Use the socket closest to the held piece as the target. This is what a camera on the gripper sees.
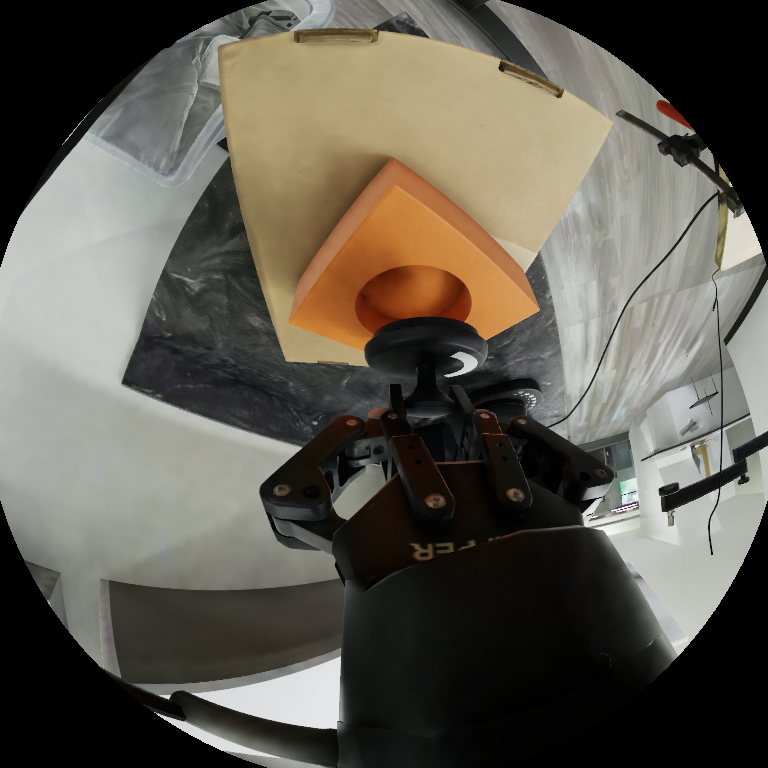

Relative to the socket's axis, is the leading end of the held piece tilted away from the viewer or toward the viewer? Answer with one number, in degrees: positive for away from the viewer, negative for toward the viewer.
-12
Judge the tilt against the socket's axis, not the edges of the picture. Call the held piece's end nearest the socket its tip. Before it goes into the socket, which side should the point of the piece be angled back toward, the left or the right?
It should be angled back toward the left.
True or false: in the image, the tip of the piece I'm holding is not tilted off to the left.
True
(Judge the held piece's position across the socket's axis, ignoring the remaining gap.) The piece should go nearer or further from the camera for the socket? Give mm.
Nearer, 5 mm.
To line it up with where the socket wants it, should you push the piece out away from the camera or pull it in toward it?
Pull in
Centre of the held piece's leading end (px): (425, 341)
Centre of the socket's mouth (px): (413, 309)
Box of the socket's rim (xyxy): [354, 265, 471, 342]
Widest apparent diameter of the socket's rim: 117 px
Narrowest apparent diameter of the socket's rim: 77 px
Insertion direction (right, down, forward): [0.00, -0.90, 0.44]
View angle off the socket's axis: 49°
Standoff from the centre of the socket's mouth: 22 mm
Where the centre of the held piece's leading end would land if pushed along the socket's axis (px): (422, 314)
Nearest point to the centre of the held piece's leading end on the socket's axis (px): (415, 336)
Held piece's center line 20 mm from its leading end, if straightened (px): (427, 369)
